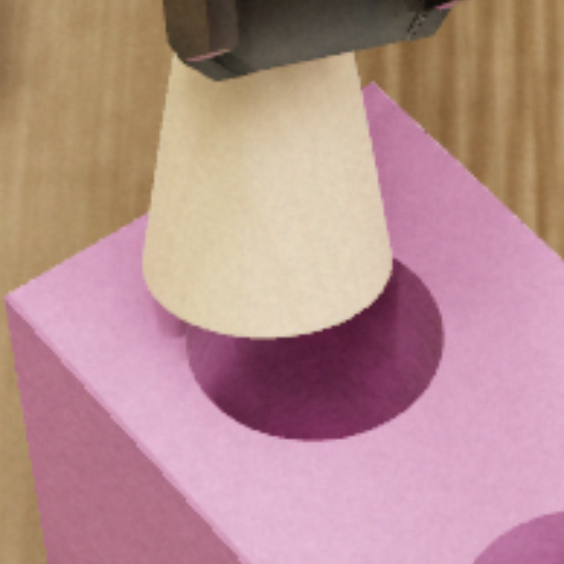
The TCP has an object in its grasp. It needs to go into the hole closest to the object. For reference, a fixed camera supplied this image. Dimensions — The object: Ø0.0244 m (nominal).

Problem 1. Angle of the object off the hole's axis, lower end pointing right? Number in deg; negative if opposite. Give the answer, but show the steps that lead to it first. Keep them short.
Lower end at [266, 264]
20 mm back along its center line: [263, 91]
If it were straight, that would be at [259, 126]
The difference has a component of 5.8 px right
At about 10.75 px/mm, that's 5.8 / 10.75 = 0.5 mm
Its upper end leans asin(0.5 / 20) = 1° that way, so its lower end points left
Answer: -1
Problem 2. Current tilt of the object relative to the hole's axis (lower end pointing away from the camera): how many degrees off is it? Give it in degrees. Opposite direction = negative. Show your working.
If it were straight, the object would be seen about 40° from end-on
It's seen about 54° from end-on
Its upper end leans 54 - 40 = 14° away from the camera, so its lower end points toward the camera
Answer: -14
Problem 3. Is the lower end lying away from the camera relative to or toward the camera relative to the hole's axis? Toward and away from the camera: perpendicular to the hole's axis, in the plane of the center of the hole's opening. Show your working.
Lower end at [266, 264], hole at [314, 337]
Gap along the axis ≈ 4.4 mm
Pushed straight in, it lands at [268, 292]
Its miss has a component of 47.0 px away from the camera
Scale that way ≈ 7.95 px/mm
Offset = 47.0 / 7.95 = 5.9 mm
Answer: away
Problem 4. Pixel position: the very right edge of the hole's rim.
[444, 330]
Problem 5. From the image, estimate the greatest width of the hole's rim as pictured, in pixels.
258 px
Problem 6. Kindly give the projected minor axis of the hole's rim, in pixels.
202 px
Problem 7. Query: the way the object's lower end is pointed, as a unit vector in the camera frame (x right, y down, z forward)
[0.05, 0.78, 0.63]
